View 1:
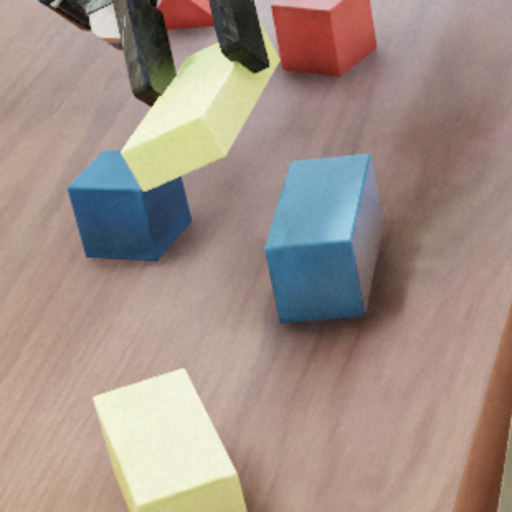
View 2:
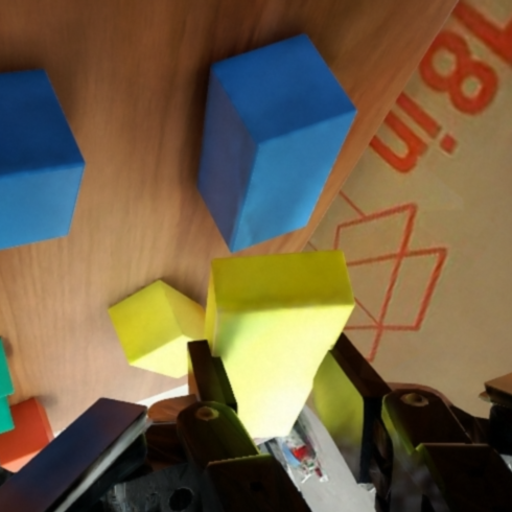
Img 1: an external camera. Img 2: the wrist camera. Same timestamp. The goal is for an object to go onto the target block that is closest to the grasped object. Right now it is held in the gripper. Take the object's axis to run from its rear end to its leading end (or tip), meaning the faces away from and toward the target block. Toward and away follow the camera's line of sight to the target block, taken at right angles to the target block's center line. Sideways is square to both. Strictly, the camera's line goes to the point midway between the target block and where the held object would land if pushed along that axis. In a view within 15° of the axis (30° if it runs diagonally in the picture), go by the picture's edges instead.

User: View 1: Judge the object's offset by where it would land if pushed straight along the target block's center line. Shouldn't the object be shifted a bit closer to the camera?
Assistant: No
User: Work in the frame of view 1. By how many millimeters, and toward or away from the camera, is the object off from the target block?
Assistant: 3 mm toward the camera.
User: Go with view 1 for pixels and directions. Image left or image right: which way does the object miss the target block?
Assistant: Image left
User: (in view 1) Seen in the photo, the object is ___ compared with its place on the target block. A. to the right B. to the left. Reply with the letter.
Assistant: B
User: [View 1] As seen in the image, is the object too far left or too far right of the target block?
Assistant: Too far left
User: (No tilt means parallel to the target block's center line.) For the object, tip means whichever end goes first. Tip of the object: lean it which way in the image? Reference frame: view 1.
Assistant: Left
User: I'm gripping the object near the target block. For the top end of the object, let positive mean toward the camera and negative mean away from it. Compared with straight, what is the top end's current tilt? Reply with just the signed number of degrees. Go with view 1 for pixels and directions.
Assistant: -11
